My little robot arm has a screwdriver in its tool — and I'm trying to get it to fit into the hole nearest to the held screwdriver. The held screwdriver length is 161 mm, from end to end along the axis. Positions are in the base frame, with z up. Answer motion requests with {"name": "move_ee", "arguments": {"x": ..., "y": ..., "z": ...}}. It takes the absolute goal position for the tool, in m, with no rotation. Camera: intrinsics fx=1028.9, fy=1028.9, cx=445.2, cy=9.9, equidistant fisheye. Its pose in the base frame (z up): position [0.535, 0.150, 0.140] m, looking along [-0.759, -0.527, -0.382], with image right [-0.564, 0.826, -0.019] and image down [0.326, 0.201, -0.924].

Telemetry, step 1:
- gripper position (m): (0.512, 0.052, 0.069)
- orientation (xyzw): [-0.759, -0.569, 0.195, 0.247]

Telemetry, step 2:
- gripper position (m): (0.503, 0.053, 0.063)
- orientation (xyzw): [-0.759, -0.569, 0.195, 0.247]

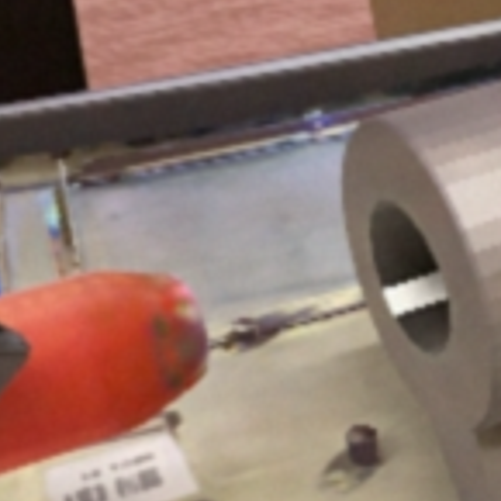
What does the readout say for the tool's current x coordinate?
0.503 m

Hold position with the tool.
{"name": "move_ee", "arguments": {"x": 0.503, "y": 0.053, "z": 0.063}}
